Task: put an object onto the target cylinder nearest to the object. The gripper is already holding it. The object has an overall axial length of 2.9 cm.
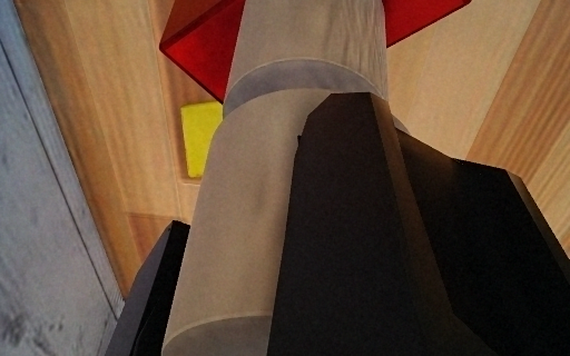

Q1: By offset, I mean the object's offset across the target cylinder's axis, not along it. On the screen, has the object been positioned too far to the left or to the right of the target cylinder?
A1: It has been positioned too far to the right.

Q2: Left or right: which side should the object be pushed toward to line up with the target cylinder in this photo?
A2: left

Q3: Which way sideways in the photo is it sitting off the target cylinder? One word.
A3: right

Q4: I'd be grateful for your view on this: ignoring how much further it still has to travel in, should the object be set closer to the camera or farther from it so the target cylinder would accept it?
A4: farther
